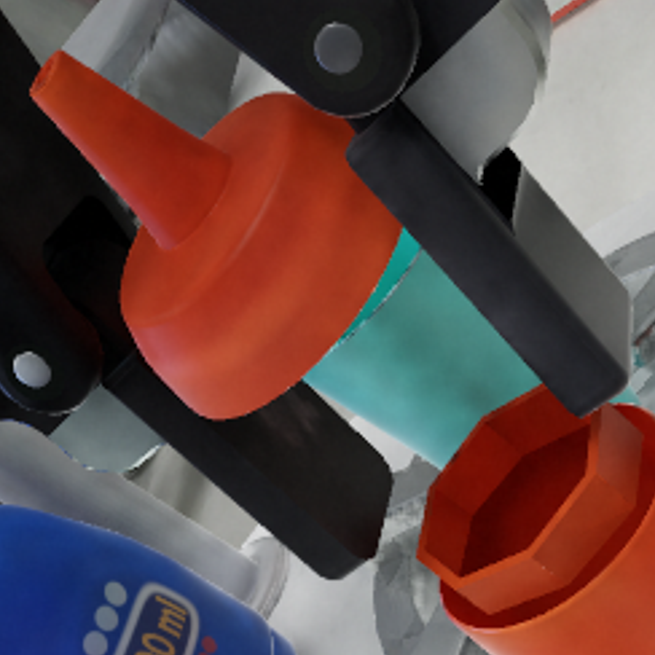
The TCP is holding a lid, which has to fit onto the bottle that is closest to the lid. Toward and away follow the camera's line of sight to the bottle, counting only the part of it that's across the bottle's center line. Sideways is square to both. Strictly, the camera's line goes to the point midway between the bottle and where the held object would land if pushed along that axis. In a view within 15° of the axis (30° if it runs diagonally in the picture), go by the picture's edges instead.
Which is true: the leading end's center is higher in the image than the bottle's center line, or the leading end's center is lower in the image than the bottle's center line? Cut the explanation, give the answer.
higher

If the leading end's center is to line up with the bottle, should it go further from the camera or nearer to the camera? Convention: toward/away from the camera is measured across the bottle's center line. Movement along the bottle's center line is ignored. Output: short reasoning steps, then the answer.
Leading end at (291, 278), bottle at (504, 481)
Gap along the axis ≈ 34.6 mm
Pushed straight on, it lands at (502, 452)
Its miss has a component of 20.2 px further from the camera
Scale that way ≈ 4.38 px/mm
Offset = 20.2 / 4.38 = 4.6 mm
So: nearer

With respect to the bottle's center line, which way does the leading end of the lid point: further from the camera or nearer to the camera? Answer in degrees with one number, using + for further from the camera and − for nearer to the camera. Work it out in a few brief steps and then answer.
If it were straight, the lid would be seen about 72° from end-on
It's seen about 65° from end-on
Its back end leans 72 - 65 = 7° nearer to the camera, so its leading end points further from the camera
So: 7
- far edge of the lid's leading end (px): (240, 239)
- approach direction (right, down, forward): [0.74, 0.49, 0.46]
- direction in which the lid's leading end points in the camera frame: [0.73, 0.40, 0.56]
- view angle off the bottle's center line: 58 degrees
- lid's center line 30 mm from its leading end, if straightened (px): (59, 86)
